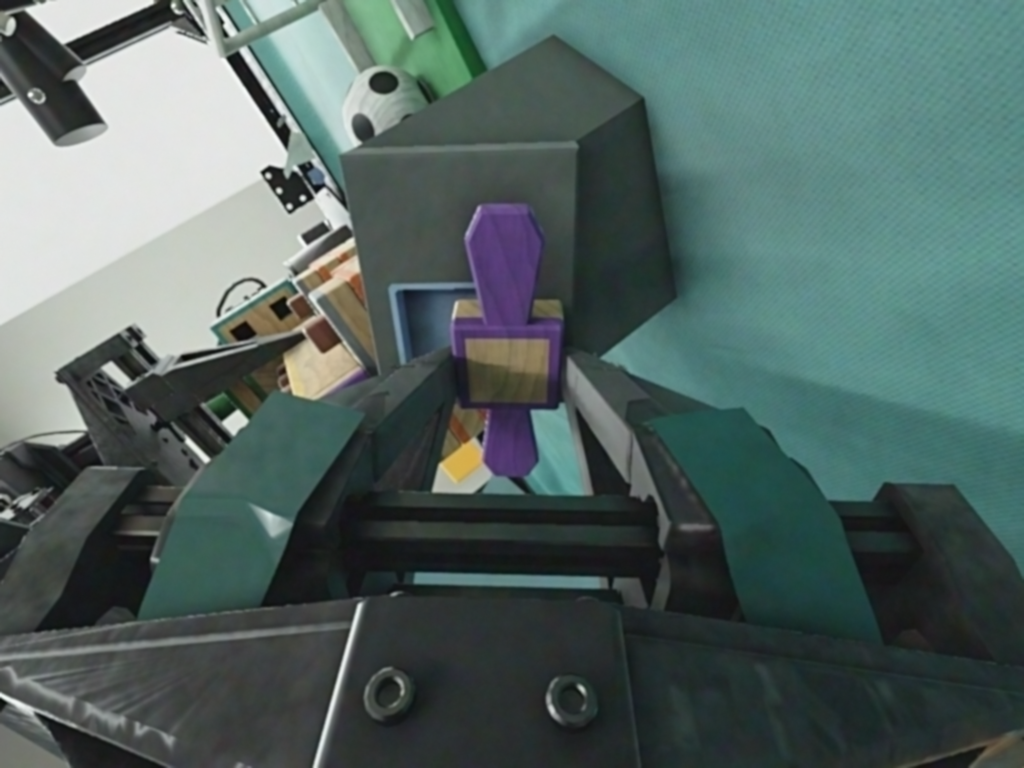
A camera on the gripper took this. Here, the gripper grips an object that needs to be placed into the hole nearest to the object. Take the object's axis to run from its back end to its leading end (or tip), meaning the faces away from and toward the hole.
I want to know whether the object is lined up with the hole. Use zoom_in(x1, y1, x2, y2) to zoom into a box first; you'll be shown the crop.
zoom_in(290, 170, 640, 520)
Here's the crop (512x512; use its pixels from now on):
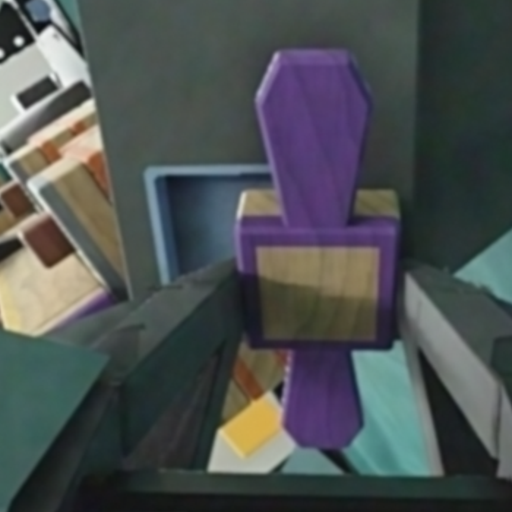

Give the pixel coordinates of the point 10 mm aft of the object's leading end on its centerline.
(319, 278)

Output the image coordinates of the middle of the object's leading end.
(321, 251)

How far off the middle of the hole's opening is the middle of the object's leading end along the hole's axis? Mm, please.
4 mm

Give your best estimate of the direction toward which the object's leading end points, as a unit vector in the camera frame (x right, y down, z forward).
[0.03, -0.63, 0.77]

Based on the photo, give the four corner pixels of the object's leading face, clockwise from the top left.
(242, 186), (397, 187), (391, 308), (254, 307)

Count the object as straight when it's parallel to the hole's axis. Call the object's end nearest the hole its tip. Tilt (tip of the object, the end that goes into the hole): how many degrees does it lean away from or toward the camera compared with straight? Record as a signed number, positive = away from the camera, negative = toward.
-8°

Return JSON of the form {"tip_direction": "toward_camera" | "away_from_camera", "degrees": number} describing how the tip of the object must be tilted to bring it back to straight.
{"tip_direction": "away_from_camera", "degrees": 8}

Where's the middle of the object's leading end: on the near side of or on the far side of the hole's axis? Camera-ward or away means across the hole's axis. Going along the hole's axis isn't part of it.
Near side

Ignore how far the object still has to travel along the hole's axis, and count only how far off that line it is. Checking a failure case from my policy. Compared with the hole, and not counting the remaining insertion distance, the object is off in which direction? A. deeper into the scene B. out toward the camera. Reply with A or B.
B

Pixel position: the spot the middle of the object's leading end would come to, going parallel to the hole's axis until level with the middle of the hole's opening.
(322, 242)

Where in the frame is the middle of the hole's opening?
(239, 246)
